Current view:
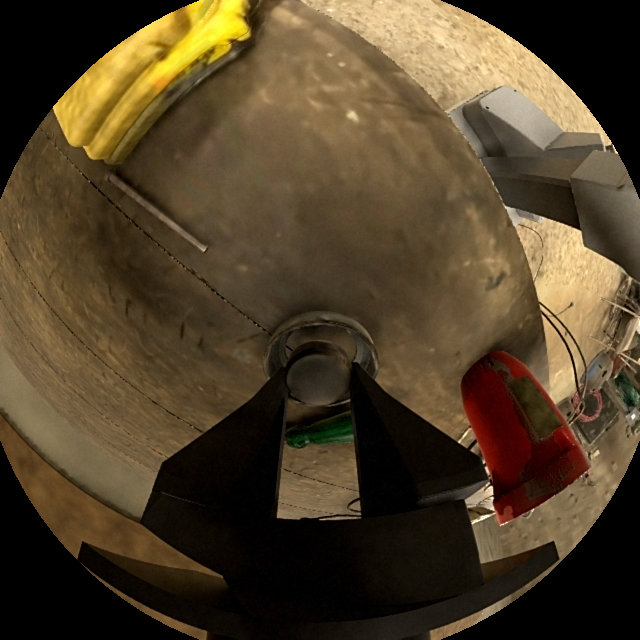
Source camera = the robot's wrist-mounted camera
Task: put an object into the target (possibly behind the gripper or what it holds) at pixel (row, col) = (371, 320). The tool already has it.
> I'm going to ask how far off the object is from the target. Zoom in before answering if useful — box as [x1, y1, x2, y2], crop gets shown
[210, 220, 430, 440]
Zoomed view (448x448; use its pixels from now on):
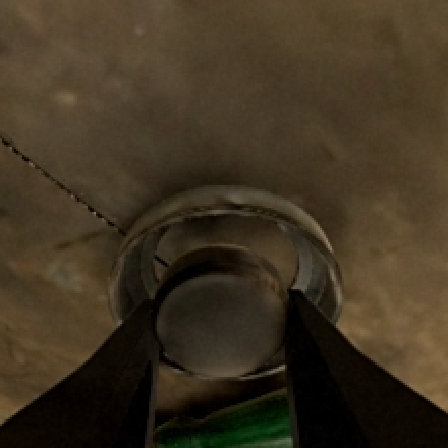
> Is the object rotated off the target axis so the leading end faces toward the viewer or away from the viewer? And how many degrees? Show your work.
Leading end at [221, 302]
10 mm back along its center line: [221, 326]
If it were straight, that would be at [220, 332]
The difference has a component of 5.4 px toward the viewer
At about 3.06 px/mm, that's 5.4 / 3.06 = 1.8 mm
Its tail end leans asin(1.8 / 10) = 10° that way, so its leading end points away from the viewer
Answer: away, 10°
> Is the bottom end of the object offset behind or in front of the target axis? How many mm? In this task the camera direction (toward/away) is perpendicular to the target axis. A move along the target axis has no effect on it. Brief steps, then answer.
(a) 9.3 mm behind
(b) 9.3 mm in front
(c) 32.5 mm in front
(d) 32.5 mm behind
Leading end at [221, 302], target at [225, 309]
Gap along the axis ≈ 7.1 mm
Pushed straight in, it lands at [221, 282]
Its miss has a component of 26.6 px toward the viewer
Scale that way ≈ 2.85 px/mm
Offset = 26.6 / 2.85 = 9.3 mm
Answer: b
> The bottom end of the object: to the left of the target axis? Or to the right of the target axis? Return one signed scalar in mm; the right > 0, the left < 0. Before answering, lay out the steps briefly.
Leading end at [221, 302], target at [225, 309]
Gap along the axis ≈ 7.1 mm
Pushed straight in, it lands at [221, 282]
Its miss has a component of 4.2 px to the left
Scale that way ≈ 3.91 px/mm
Offset = 4.2 / 3.91 = 1.1 mm
Answer: -1.1
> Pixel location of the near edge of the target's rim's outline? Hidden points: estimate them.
[226, 214]
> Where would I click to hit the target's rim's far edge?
[224, 377]
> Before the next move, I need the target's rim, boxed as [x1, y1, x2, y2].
[114, 214, 337, 377]
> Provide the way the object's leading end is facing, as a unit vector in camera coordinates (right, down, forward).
[0.00, -0.37, 0.93]
